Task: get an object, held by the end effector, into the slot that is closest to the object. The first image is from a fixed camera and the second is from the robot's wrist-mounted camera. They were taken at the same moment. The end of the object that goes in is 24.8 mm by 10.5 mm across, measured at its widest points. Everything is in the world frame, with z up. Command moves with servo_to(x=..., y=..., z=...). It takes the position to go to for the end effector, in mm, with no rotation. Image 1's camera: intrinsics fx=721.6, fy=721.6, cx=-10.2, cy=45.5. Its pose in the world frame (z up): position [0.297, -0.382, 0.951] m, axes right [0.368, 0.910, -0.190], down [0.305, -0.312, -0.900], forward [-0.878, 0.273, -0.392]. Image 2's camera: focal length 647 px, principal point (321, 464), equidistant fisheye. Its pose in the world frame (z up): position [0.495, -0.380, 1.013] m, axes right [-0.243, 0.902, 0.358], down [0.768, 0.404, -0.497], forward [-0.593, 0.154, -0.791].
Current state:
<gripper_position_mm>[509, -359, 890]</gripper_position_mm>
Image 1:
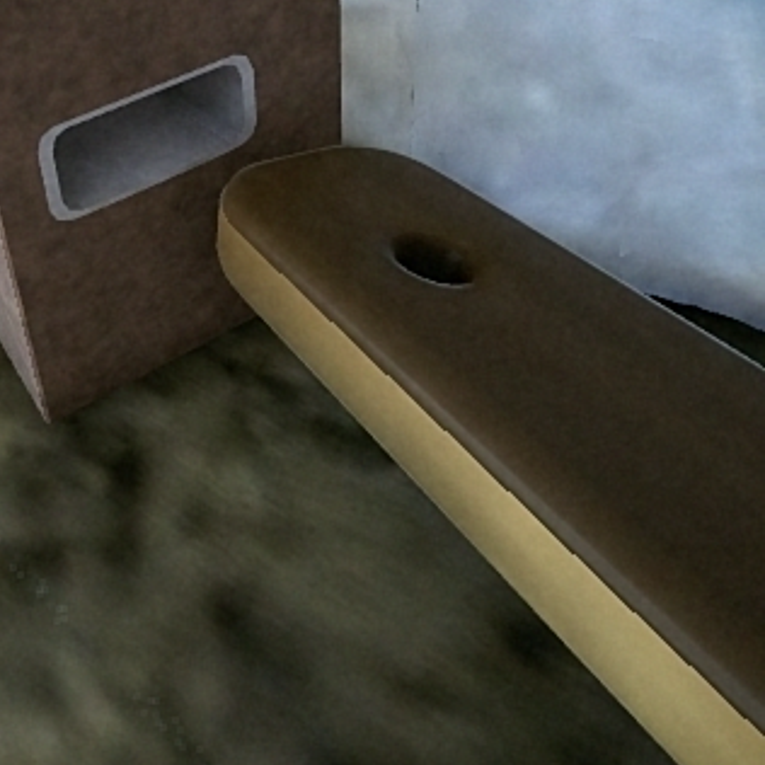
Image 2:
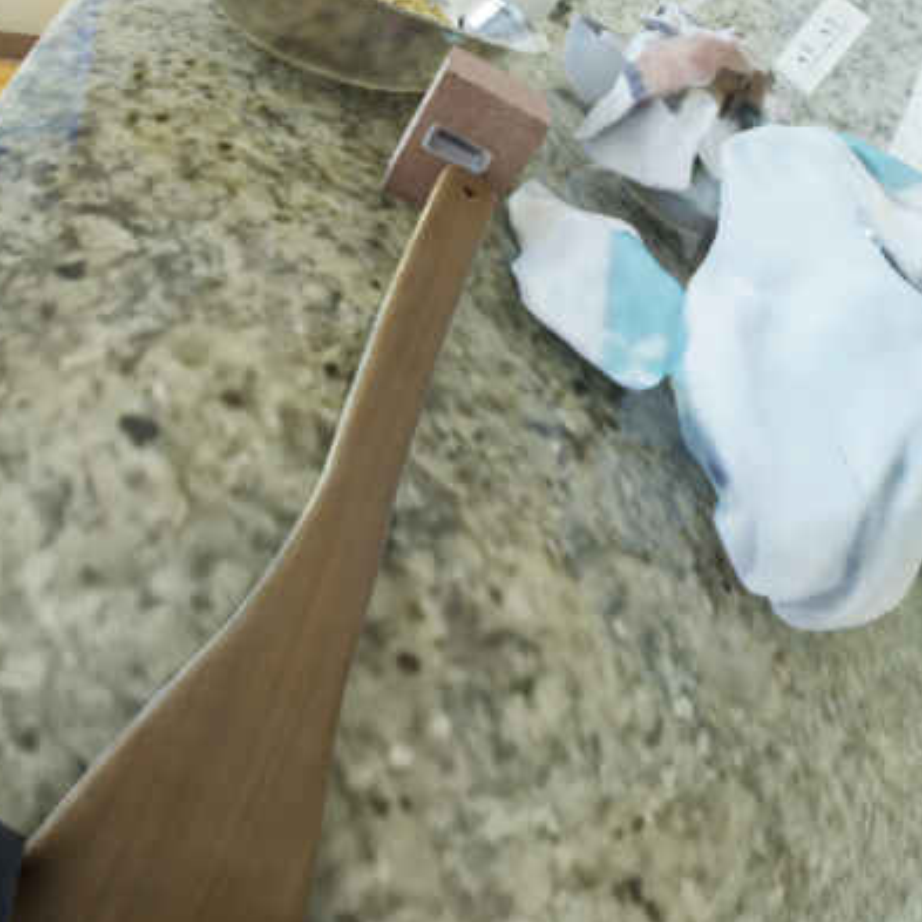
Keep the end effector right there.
servo_to(x=509, y=-359, z=890)

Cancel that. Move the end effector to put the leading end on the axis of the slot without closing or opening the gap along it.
servo_to(x=509, y=-370, z=896)
